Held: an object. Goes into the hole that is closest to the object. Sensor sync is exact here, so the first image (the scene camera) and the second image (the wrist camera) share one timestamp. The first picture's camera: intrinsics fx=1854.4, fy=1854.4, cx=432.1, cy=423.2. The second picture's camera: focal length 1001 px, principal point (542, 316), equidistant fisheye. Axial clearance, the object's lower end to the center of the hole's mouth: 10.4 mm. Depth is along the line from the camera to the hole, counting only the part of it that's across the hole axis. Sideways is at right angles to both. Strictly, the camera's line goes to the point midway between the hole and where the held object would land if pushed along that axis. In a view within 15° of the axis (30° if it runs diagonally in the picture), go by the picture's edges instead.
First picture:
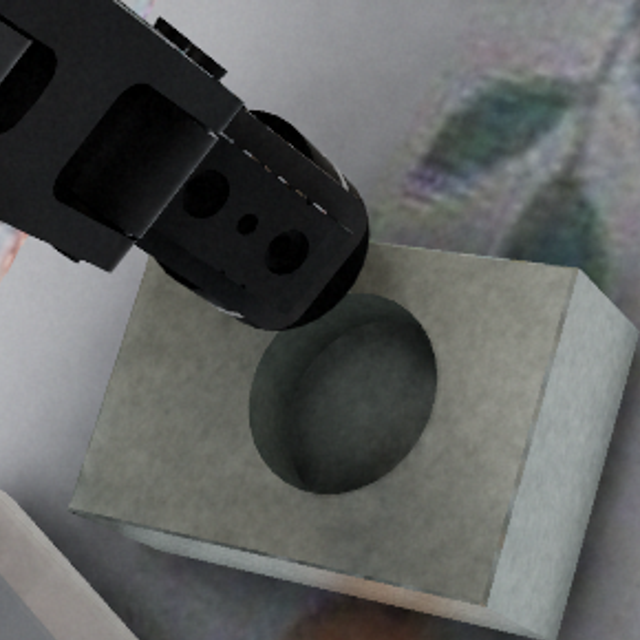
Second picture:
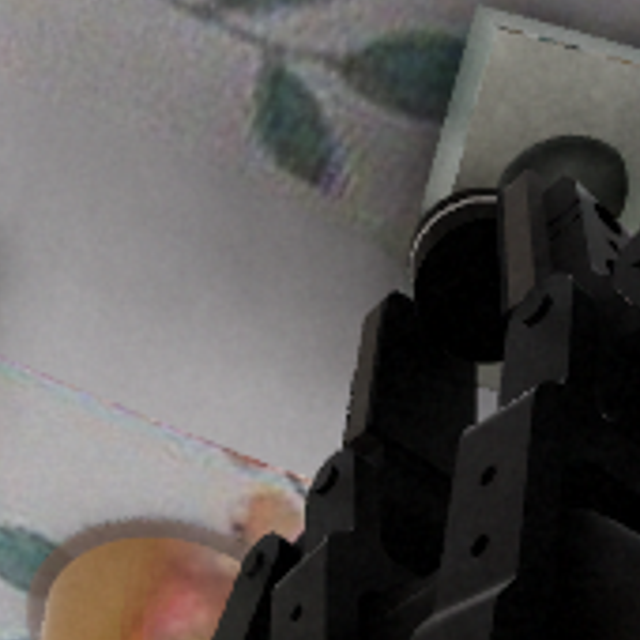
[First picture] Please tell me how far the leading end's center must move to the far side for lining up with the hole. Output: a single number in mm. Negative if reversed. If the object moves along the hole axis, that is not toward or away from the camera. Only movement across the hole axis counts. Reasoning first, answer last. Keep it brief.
The first picture: leading end at (293, 250), hole at (340, 392)
The second picture: leading end at (478, 251), hole at (568, 211)
Let g be the gap along the axis, d the offset away from the first picture's camera, and s the offset downward in the first picture
s ≈ -13.2 mm
In the first picture it looks 17.7 mm out along the axis: 0.55 g + 0.84 d + 0.04 s = 17.7
In the second picture it looks -18.6 mm across the axis (right is positive): -0.94 d + 0.34 s = -18.6
Solving: g = 10.2 mm, d = 15.0 mm
Answer: -15.0
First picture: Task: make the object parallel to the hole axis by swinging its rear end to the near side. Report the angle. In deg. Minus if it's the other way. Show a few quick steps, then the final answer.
If it were straight, the object would be seen about 37° from end-on
It's seen about 36° from end-on
Its rear end leans 37 - 36 = 1° to the near side, so its leading end points to the far side
Answer: -1
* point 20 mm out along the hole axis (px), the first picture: (277, 349)
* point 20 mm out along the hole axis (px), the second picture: (590, 247)
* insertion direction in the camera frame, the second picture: [-0.19, -0.43, 0.88]
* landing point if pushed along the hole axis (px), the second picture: (471, 232)
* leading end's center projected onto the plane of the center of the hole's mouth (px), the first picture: (325, 275)
